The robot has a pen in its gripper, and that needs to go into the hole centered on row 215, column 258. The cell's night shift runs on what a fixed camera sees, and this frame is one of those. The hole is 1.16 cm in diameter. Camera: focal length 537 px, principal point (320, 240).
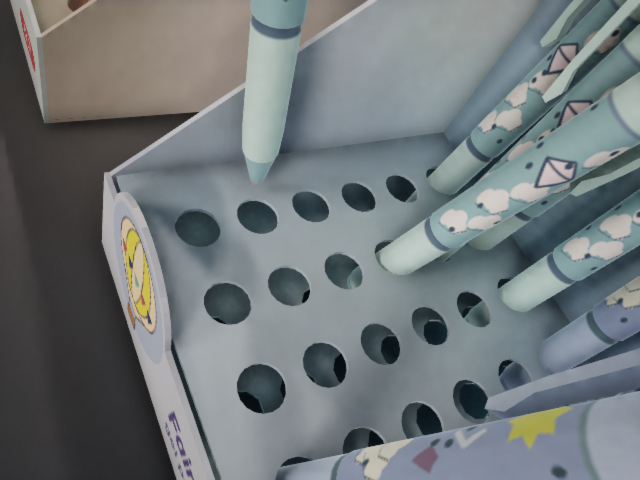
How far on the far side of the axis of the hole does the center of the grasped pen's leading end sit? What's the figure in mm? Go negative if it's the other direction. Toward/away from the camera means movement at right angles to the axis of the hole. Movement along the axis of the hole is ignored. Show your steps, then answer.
Lower end at (256, 184), hole at (258, 215)
Gap along the axis ≈ 3.5 mm
Pushed straight in, it lands at (253, 191)
Its miss has a component of 20.8 px away from the camera
Scale that way ≈ 2.78 px/mm
Offset = 20.8 / 2.78 = 7.5 mm
Answer: 7.5
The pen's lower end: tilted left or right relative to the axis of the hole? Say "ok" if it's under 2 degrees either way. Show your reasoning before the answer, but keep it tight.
Lower end at (256, 184)
50 mm back along its center line: (276, 23)
If it were straight, that would be at (314, 31)
The difference has a component of 38.0 px left
At about 5.03 px/mm, that's 38.0 / 5.03 = 7.6 mm
Its rear end leans asin(7.6 / 50) = 9° that way, so its lower end points right
Answer: right
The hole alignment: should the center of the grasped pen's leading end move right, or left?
right
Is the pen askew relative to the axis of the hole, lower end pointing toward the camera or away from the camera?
away
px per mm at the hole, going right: 3.7
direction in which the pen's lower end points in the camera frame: [-0.18, 0.56, 0.81]
